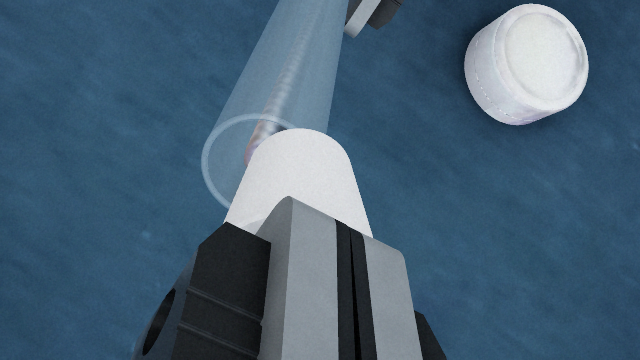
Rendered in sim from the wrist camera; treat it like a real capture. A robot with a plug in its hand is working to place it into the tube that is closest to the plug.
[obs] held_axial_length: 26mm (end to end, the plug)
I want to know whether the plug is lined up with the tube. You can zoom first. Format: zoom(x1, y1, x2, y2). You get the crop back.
zoom(150, 0, 480, 330)
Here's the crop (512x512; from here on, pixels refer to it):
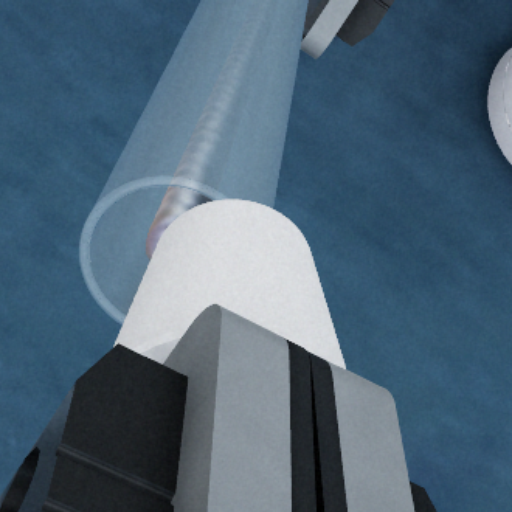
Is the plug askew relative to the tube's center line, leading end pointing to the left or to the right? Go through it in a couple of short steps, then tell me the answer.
Leading end at (233, 266)
10 mm back along its center line: (230, 326)
If it were straight, that would be at (222, 320)
The difference has a component of 8.9 px to the right
At about 11.48 px/mm, that's 8.9 / 11.48 = 0.8 mm
Its back end leans asin(0.8 / 10) = 5° that way, so its leading end points to the left
So: left
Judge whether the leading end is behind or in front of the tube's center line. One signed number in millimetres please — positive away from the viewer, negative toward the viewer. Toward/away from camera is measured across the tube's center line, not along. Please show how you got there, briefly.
Leading end at (233, 266), tube at (170, 263)
Gap along the axis ≈ 17.0 mm
Pushed straight in, it lands at (248, 194)
Its miss has a component of 87.0 px toward the viewer
Scale that way ≈ 8.04 px/mm
Offset = 87.0 / 8.04 = 10.8 mm
So: -10.8
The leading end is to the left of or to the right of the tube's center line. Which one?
right
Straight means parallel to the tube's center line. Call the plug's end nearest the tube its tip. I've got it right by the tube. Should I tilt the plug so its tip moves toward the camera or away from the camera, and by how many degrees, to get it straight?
Tip away from the camera, 2°
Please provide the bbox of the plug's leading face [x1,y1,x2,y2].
[153, 194, 314, 333]
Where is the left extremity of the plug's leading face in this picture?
(154, 249)
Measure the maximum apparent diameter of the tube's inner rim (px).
165
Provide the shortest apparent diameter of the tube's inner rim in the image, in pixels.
143
